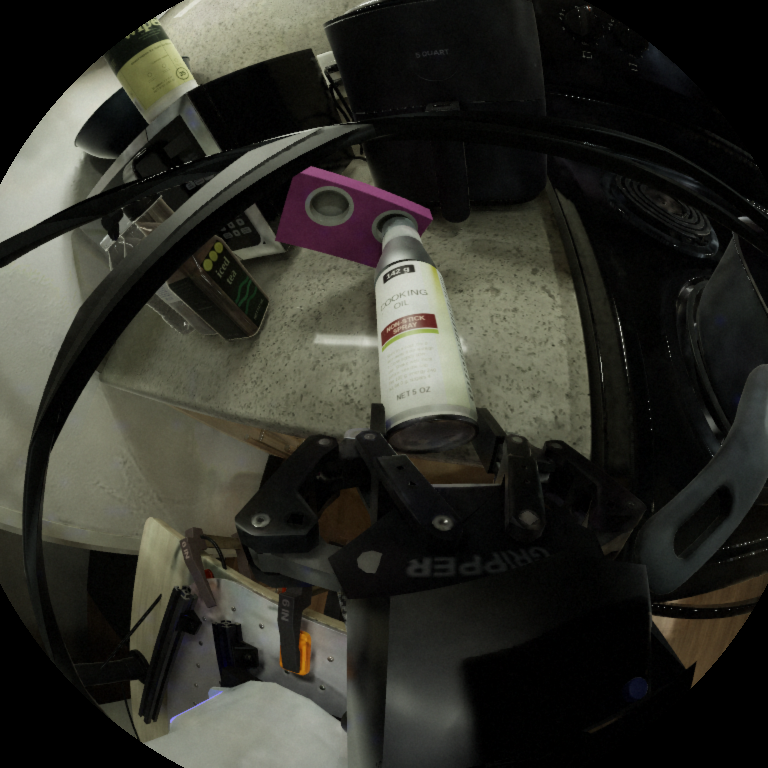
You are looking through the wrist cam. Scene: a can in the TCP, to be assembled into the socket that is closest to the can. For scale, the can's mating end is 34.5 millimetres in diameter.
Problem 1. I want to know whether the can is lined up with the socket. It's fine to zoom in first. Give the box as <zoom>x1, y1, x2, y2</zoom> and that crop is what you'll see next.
<zoom>340, 190, 480, 330</zoom>
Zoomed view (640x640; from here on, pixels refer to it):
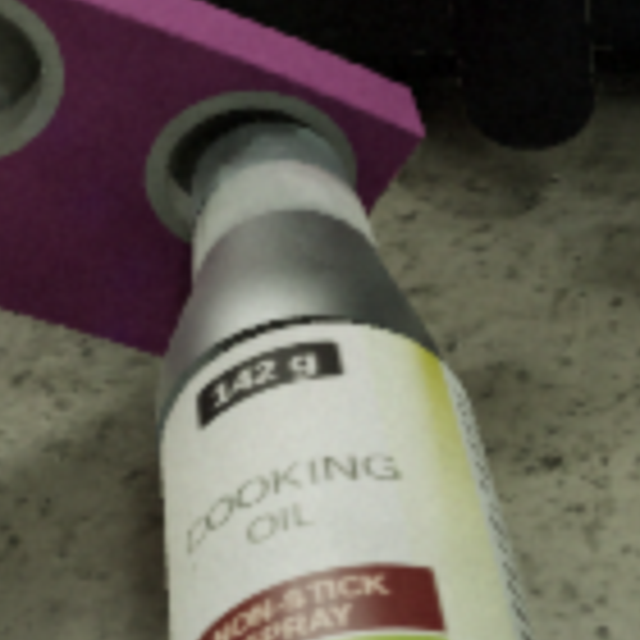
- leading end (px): (269, 184)
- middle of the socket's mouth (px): (251, 177)
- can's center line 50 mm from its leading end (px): (293, 312)
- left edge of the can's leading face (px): (191, 195)
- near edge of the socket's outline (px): (241, 107)
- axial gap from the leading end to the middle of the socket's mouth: 1 mm
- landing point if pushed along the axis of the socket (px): (268, 181)
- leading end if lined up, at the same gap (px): (251, 180)
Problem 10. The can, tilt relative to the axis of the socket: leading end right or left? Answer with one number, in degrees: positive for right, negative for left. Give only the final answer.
-1.2
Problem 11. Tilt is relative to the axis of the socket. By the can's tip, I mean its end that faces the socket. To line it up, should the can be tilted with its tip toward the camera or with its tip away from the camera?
Tilt it 3.8° with its tip toward the camera.
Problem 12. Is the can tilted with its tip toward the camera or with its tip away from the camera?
It's tilted 3.8° with its tip away from the camera.
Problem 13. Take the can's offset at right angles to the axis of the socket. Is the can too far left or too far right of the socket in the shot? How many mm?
Right, 4 mm
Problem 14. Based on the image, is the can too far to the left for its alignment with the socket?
No
